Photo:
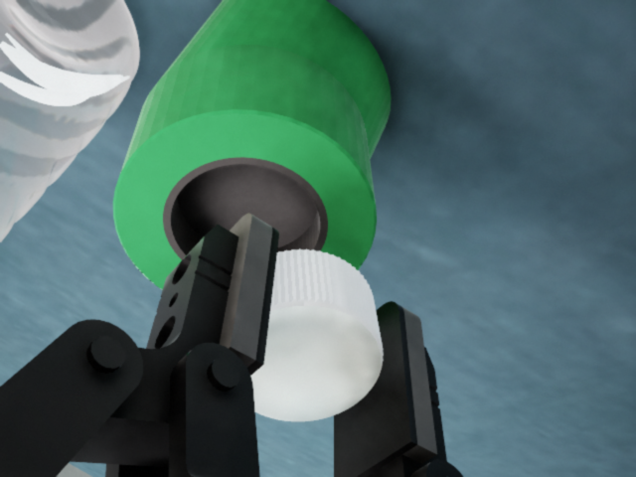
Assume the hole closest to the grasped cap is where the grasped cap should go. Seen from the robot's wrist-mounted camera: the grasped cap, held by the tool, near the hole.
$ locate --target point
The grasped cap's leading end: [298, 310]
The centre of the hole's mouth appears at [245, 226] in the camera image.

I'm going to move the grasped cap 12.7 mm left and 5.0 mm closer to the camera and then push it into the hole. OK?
No. Swing the grasped cap's back end 3 degrees left and 6 degrees farther from the camera, pivoting on its leading end. Then make that move, and push it straight in.
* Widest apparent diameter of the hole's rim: 150 px
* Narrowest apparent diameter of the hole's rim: 116 px
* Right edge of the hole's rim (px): [320, 229]
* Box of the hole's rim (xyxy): [170, 164, 319, 280]
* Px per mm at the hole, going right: 4.3
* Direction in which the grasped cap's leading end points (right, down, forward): [-0.07, -0.55, 0.83]
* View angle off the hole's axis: 39 degrees
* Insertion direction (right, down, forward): [-0.02, -0.64, 0.77]
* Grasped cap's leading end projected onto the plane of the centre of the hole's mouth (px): [298, 245]
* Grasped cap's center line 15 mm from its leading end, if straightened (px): [298, 364]
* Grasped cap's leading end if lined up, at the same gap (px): [239, 291]
